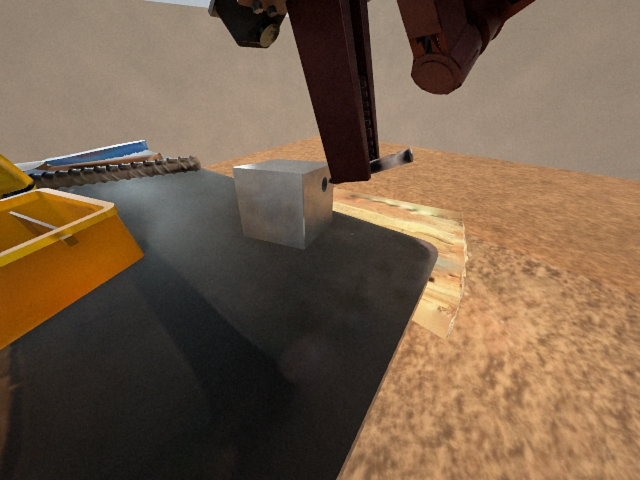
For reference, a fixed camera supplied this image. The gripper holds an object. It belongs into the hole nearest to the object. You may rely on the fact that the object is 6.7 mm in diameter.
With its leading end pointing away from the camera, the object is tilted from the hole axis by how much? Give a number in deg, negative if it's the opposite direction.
+18
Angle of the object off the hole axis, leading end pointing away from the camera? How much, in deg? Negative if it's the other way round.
+18
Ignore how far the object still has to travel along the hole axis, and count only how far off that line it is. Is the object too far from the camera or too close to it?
Too close to the camera, by 6.3 mm.
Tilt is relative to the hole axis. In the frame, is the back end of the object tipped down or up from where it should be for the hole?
up
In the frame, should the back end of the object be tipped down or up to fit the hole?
down
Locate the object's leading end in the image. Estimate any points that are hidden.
(328, 181)
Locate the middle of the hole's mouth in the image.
(324, 184)
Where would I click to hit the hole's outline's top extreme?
(325, 176)
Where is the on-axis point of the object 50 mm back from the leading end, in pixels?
(408, 155)
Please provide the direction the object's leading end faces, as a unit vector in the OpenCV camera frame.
[-0.76, 0.07, 0.65]
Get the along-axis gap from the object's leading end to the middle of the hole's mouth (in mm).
4.9 mm
